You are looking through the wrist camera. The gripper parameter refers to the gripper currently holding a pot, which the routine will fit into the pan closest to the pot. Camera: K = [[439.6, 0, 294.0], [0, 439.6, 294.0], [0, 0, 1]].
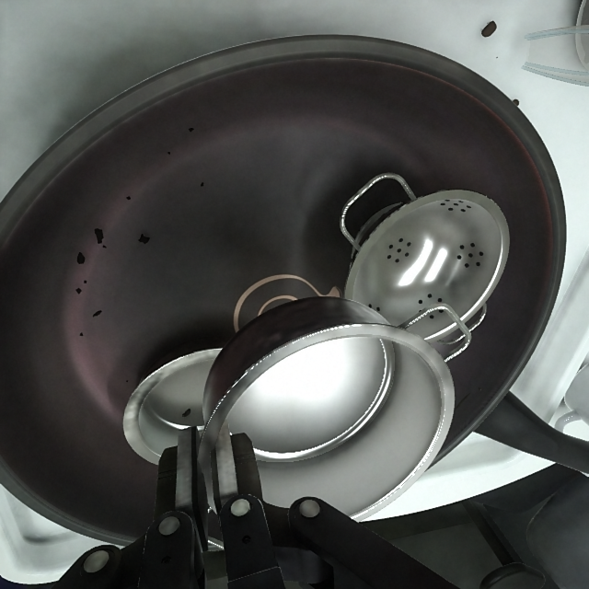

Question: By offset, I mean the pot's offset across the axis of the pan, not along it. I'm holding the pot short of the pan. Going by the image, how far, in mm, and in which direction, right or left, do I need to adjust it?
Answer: 5 mm, right
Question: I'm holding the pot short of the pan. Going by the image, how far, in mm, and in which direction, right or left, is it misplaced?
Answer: 5 mm, left
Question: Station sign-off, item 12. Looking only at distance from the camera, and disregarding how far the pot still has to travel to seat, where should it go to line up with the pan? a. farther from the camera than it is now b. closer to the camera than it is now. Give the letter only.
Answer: a
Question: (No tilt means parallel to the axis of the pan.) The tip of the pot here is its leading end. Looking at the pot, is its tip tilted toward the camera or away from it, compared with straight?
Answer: away
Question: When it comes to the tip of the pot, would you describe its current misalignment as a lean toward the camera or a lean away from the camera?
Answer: Away
